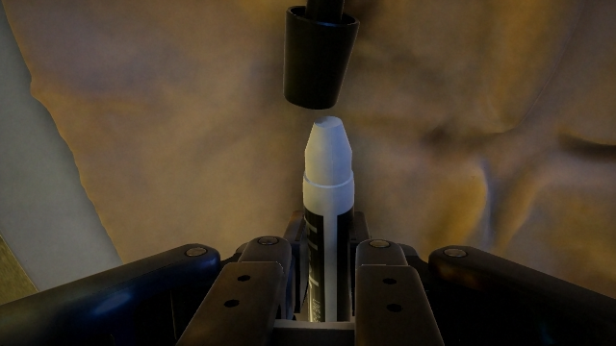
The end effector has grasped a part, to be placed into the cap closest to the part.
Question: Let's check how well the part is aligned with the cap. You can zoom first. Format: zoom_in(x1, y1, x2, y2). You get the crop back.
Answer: zoom_in(210, 40, 410, 240)
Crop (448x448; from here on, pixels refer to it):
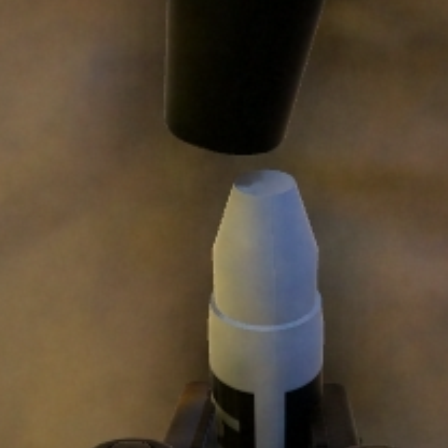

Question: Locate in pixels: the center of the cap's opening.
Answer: [224, 129]

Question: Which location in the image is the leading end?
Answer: [264, 182]

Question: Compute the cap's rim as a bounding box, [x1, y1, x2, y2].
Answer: [168, 106, 279, 153]

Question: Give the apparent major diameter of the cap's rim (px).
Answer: 113 px

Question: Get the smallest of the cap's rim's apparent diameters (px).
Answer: 43 px

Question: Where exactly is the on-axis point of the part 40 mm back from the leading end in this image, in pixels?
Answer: [266, 417]

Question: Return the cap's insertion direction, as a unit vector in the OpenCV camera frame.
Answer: [0.15, -0.82, -0.55]

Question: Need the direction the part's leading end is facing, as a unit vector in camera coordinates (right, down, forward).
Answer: [-0.04, -0.84, -0.54]

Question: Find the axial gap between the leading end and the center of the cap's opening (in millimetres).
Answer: 5 mm

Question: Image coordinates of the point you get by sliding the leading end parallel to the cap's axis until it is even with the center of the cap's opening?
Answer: [271, 146]

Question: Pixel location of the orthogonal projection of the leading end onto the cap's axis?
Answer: [218, 165]

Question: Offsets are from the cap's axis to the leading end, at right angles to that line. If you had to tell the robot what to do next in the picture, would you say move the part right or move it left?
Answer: I'd say move it left.

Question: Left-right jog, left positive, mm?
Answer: 6 mm

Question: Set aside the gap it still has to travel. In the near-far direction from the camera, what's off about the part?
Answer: It's too near the camera.

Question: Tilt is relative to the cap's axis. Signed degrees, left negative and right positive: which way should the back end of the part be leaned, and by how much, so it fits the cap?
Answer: -11°

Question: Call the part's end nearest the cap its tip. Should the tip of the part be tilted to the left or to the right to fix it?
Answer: The tip should be tilted to the right.

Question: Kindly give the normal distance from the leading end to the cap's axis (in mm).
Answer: 7 mm
